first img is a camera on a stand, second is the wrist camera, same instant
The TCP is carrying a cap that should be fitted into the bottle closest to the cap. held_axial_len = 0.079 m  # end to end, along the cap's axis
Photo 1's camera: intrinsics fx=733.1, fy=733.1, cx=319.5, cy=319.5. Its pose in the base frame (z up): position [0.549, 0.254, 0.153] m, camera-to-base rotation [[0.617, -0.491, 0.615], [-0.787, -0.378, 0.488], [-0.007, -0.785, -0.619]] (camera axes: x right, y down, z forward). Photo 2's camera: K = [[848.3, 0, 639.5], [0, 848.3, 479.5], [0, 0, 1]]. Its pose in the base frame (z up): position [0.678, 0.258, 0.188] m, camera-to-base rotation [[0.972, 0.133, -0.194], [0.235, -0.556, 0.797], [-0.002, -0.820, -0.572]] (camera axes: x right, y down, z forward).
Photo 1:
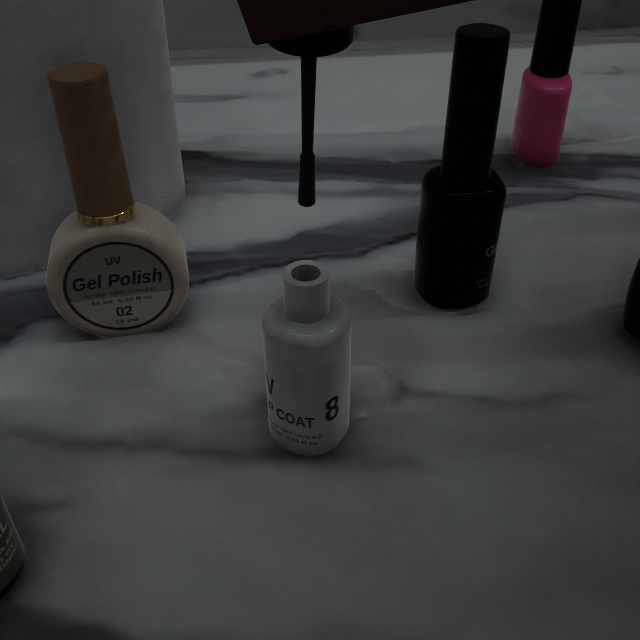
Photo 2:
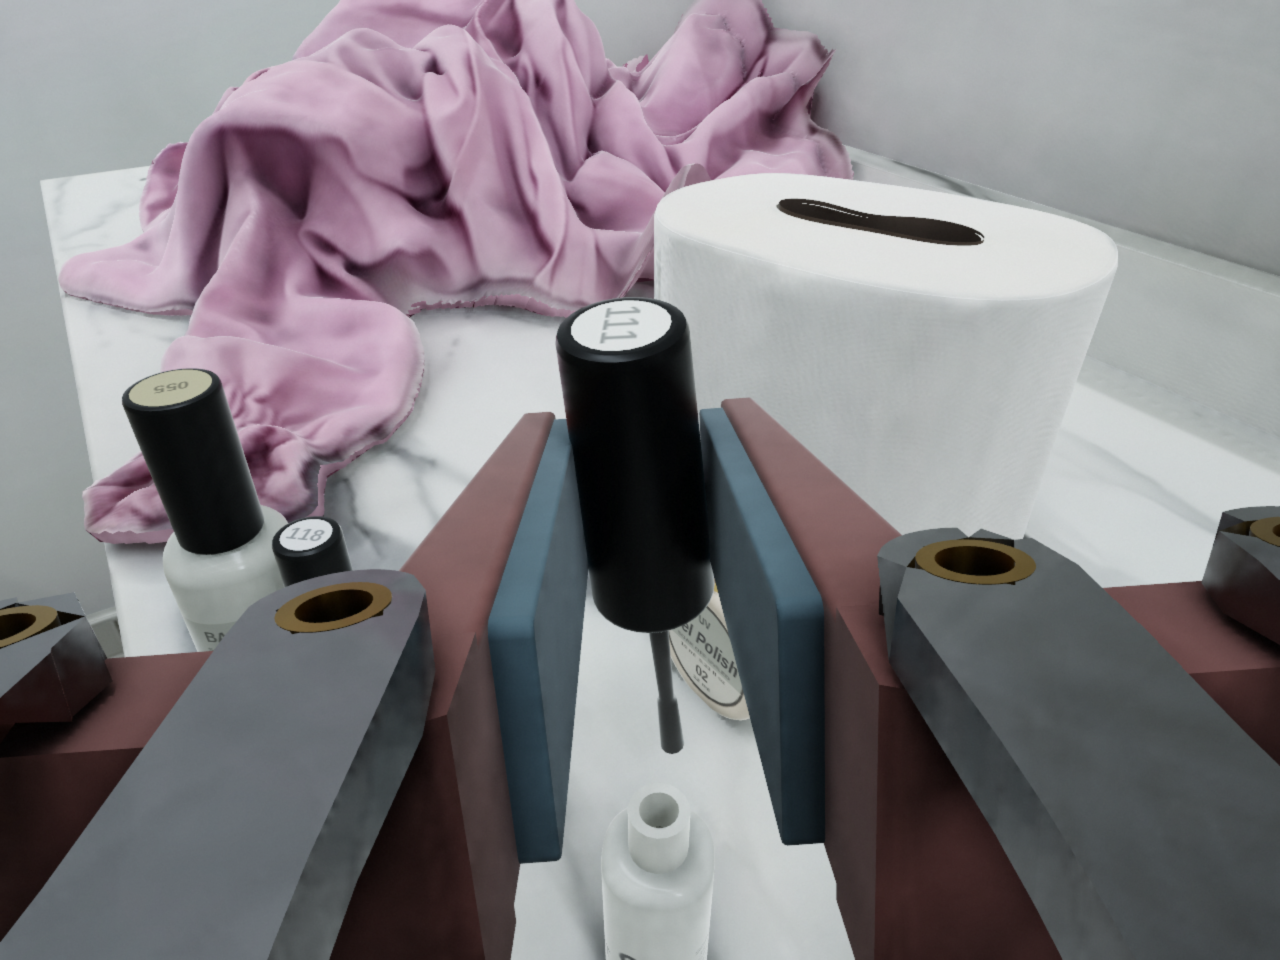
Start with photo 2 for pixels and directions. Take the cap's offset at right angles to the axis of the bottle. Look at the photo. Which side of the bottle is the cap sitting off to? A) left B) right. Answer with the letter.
B
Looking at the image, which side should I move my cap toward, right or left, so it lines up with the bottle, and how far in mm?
Left, 2 mm
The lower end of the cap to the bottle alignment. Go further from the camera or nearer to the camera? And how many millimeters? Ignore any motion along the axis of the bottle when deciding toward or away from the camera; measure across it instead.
0 mm
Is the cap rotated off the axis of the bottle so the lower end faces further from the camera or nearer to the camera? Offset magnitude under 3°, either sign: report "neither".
Further
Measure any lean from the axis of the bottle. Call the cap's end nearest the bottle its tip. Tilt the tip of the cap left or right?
Left
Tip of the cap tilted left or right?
Right
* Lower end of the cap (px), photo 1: (306, 201)
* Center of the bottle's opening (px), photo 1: (305, 272)
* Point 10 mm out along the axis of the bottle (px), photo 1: (304, 236)
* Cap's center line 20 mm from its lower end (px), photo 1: (307, 121)
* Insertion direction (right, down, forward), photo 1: [0.01, 0.79, 0.62]
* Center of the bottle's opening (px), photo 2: (659, 810)
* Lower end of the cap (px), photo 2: (672, 743)
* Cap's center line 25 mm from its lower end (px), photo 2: (660, 646)
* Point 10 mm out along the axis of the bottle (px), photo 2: (659, 775)
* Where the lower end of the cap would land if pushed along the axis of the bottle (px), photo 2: (670, 808)
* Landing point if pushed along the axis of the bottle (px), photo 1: (308, 268)
